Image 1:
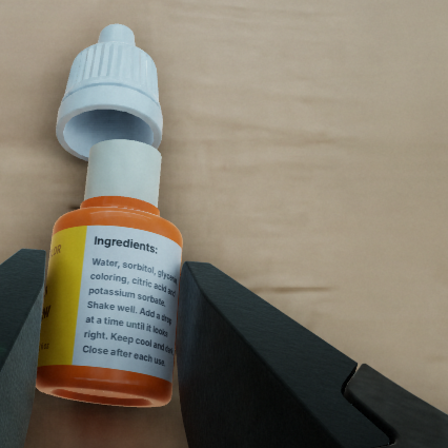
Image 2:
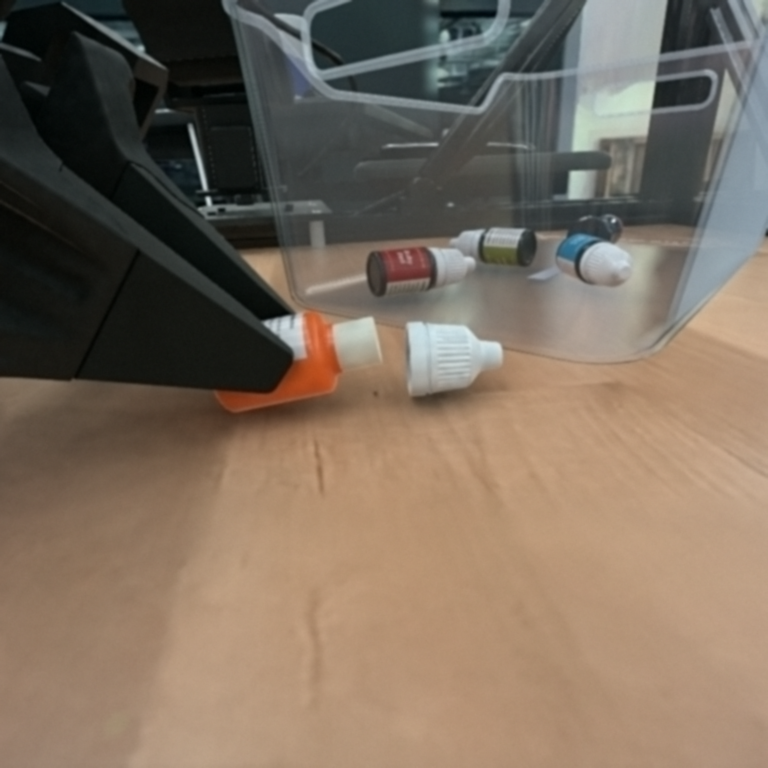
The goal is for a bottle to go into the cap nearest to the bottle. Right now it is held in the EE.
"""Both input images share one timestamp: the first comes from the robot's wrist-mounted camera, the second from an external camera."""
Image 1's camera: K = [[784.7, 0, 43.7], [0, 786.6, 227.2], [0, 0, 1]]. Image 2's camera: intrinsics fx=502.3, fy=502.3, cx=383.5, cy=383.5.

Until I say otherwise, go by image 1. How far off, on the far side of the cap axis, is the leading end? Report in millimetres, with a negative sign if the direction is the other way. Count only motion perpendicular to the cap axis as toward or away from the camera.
-5.8

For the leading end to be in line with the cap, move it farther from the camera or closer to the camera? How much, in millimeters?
Farther, 5.8 mm
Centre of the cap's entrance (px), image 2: (408, 359)
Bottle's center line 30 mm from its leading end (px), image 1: (105, 353)
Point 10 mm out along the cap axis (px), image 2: (365, 361)
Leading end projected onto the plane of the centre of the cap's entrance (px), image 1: (128, 116)

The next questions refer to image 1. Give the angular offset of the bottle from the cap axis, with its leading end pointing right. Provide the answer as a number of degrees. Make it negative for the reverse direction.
+1
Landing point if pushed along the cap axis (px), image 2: (408, 338)
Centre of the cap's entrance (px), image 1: (108, 136)
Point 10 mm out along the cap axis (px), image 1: (103, 189)

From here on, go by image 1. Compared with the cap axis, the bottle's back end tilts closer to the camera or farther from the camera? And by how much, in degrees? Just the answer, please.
Farther, 10°

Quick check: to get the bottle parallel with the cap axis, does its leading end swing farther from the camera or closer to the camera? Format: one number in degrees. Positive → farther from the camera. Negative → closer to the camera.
+10

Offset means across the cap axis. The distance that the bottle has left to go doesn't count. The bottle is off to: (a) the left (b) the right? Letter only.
b
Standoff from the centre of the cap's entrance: 7.1 mm
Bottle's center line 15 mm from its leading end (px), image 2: (312, 353)
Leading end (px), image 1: (125, 154)
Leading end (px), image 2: (377, 340)

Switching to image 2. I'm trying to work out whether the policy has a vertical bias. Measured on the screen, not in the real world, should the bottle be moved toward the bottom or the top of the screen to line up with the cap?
Bottom
